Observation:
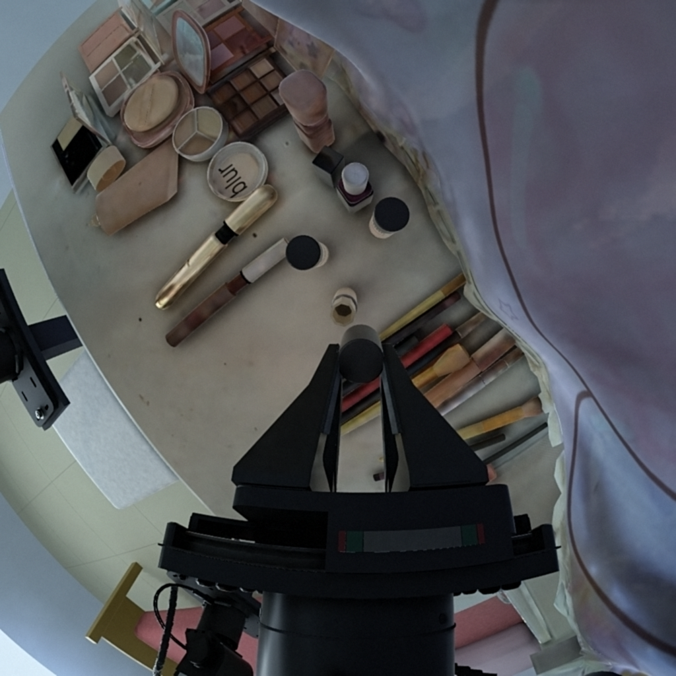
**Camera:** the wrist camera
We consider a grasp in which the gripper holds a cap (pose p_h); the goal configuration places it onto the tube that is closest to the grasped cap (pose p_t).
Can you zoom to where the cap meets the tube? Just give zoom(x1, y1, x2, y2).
zoom(320, 290, 430, 400)
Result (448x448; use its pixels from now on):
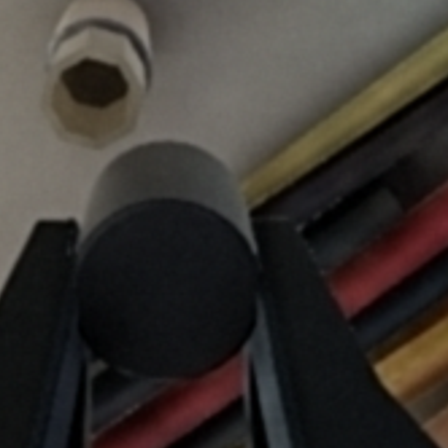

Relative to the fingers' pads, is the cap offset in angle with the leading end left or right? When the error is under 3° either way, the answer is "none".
none

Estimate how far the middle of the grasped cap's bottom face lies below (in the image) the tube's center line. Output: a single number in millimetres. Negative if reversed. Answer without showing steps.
9

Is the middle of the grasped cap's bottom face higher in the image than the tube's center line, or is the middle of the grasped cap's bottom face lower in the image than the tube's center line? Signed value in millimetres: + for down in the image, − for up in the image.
9

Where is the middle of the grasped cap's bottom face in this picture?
(166,217)

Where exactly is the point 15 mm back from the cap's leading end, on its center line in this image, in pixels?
(166,254)

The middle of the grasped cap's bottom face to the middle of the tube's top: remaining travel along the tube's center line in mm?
Can't tell exactly when looking along the axis: about 21 to 40 mm. A side view would settle it.

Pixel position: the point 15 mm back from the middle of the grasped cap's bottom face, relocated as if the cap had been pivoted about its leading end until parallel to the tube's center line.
(169,253)

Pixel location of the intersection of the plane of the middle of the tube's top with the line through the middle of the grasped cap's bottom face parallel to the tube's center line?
(161,167)

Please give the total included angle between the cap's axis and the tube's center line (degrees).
1.3°
